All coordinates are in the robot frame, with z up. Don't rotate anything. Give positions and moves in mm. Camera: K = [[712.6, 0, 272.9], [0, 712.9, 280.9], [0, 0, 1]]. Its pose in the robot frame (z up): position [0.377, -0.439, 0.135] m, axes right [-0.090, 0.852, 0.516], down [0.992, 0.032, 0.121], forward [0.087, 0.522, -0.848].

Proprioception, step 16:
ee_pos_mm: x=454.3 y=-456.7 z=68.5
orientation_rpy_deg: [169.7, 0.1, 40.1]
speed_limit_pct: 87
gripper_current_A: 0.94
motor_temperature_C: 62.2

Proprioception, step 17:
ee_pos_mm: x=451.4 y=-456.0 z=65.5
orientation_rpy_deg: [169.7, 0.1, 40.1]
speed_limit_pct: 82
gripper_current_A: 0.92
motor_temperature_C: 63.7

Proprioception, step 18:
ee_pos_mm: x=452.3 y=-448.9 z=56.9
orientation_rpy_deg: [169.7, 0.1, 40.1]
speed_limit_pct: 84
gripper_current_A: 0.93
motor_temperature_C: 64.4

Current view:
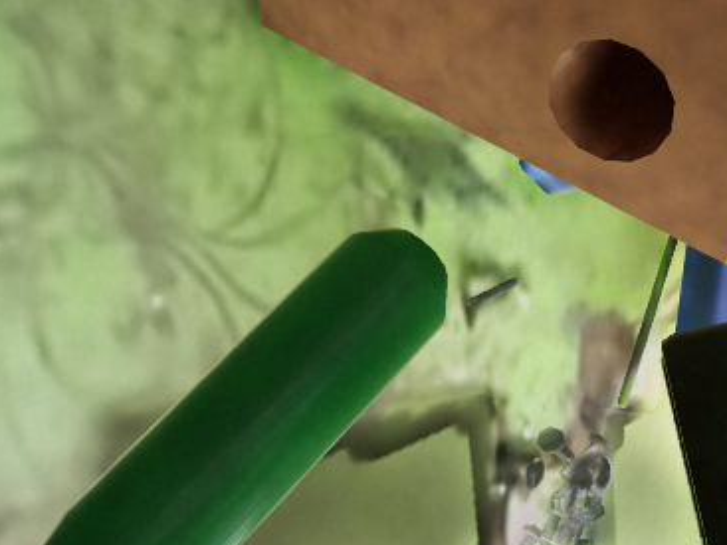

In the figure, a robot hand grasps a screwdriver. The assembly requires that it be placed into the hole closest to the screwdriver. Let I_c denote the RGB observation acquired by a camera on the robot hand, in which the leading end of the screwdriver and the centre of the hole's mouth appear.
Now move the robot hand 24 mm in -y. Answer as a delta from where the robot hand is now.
x=0.0 y=-24.0 z=0.0
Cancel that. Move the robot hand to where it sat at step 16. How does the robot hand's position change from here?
x=2.0 y=-7.8 z=11.6
